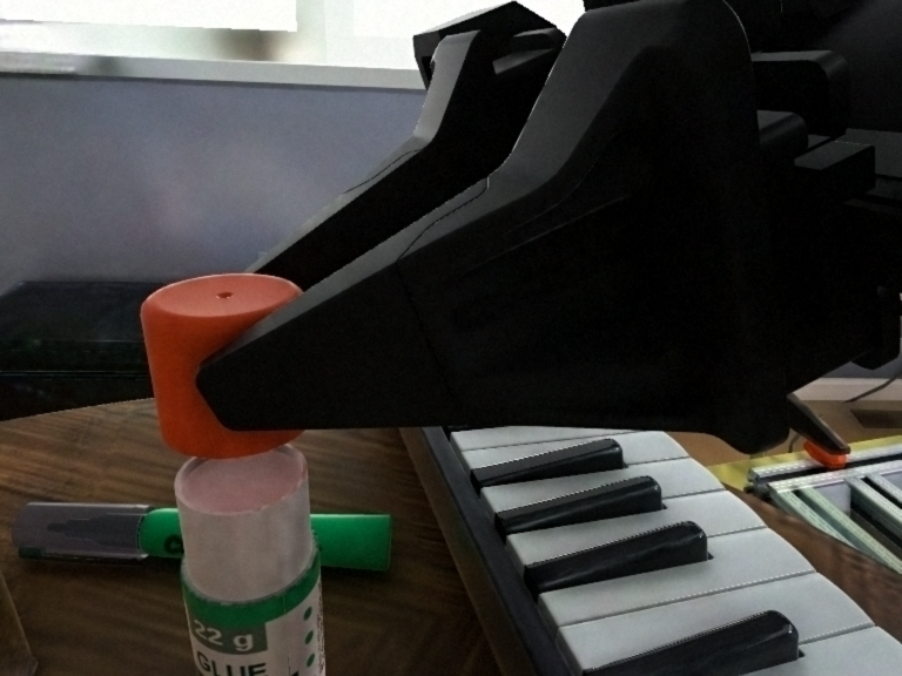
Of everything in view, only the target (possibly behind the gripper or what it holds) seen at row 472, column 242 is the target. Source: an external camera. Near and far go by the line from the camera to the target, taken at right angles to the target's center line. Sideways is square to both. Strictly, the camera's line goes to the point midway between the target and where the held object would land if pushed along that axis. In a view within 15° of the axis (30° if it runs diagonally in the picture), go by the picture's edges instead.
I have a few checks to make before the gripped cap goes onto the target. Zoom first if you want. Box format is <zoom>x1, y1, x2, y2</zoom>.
<zoom>80, 210, 440, 570</zoom>
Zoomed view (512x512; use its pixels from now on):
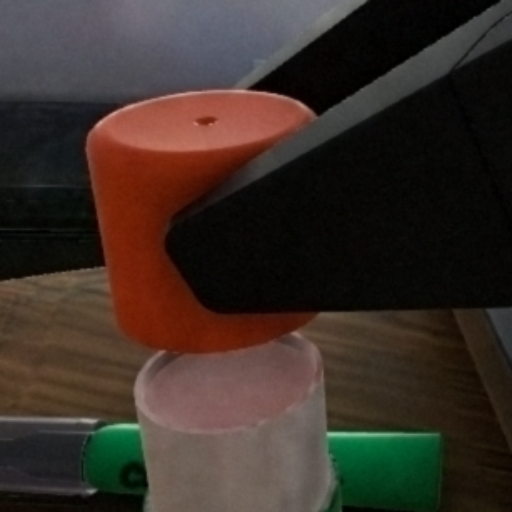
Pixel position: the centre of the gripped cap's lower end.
(228, 296)
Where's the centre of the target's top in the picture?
(231, 373)
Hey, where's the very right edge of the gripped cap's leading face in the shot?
(332, 280)
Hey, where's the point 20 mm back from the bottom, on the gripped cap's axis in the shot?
(209, 146)
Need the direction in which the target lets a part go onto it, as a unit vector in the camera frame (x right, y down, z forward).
[-0.05, 0.91, 0.41]
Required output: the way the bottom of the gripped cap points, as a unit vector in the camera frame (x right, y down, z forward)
[-0.02, 0.92, 0.39]
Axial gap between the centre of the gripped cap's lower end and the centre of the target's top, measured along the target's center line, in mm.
10 mm
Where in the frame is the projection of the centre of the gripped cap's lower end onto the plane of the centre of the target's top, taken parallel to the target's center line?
(235, 364)
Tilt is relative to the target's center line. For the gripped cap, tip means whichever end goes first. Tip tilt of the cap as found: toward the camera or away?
As found, the tip is tilted 2° toward the camera.
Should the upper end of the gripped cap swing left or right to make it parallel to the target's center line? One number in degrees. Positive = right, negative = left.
1
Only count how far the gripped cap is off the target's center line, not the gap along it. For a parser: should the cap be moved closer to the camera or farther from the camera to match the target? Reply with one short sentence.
It should be moved closer to the camera.
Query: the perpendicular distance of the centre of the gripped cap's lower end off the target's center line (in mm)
2 mm
